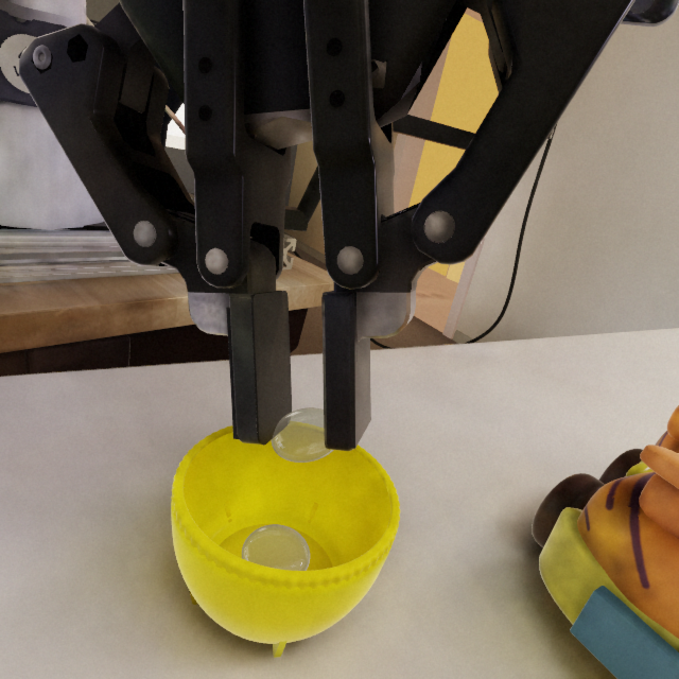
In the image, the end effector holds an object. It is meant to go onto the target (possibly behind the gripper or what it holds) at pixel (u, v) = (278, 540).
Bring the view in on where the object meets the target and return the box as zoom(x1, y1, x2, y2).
zoom(170, 400, 410, 640)
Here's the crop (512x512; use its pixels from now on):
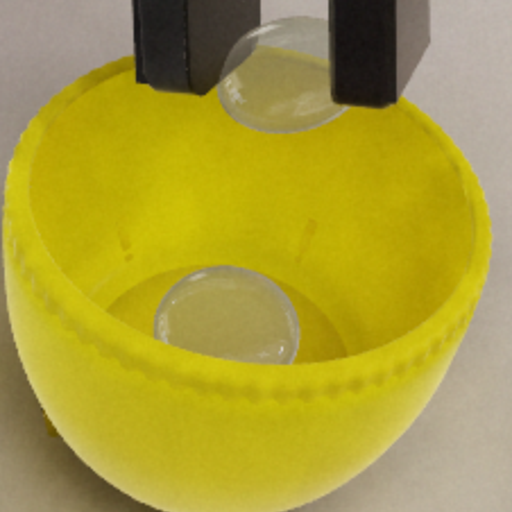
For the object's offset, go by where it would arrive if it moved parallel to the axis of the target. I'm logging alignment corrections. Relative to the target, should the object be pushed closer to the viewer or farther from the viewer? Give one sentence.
It should be pushed closer to the viewer.
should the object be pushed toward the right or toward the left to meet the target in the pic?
toward the left
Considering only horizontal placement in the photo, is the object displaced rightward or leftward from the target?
It's displaced rightward.
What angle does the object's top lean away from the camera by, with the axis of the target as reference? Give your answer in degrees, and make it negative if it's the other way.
-2
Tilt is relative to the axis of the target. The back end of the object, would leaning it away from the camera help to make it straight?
Yes
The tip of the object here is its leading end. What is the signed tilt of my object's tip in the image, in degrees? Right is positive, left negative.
15°
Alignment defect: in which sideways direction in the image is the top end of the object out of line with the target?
Left
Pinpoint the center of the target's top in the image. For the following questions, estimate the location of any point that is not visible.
[233, 300]
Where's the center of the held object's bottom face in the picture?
[294, 90]
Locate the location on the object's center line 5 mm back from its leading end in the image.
[290, 56]
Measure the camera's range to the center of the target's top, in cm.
14.5 cm
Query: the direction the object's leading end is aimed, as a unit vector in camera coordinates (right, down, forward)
[0.07, 0.91, 0.41]
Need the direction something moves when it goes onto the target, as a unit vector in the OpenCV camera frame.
[-0.20, 0.91, 0.37]
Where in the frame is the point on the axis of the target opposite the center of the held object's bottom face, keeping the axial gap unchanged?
[273, 100]
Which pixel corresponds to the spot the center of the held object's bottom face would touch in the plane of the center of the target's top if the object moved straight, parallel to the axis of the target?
[252, 287]
